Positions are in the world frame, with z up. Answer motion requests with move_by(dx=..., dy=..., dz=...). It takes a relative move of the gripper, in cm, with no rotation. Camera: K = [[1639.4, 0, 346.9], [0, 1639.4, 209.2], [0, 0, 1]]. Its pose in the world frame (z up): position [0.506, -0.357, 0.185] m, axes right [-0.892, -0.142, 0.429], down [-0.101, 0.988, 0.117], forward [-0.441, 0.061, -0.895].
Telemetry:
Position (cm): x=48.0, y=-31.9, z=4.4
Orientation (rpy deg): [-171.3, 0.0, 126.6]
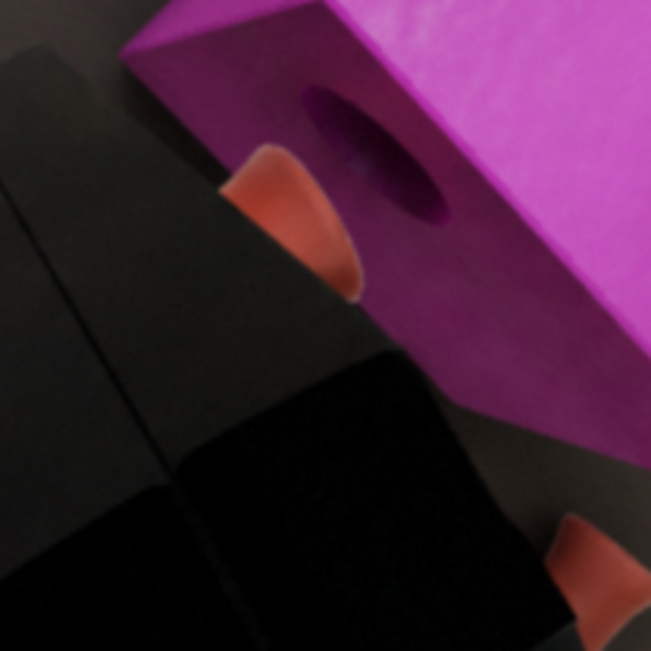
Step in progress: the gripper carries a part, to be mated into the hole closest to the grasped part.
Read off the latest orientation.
[-171.3, 0.0, 126.6]
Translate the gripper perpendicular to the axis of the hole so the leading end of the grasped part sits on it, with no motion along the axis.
move_by(dx=0.1, dy=-0.1, dz=0.3)
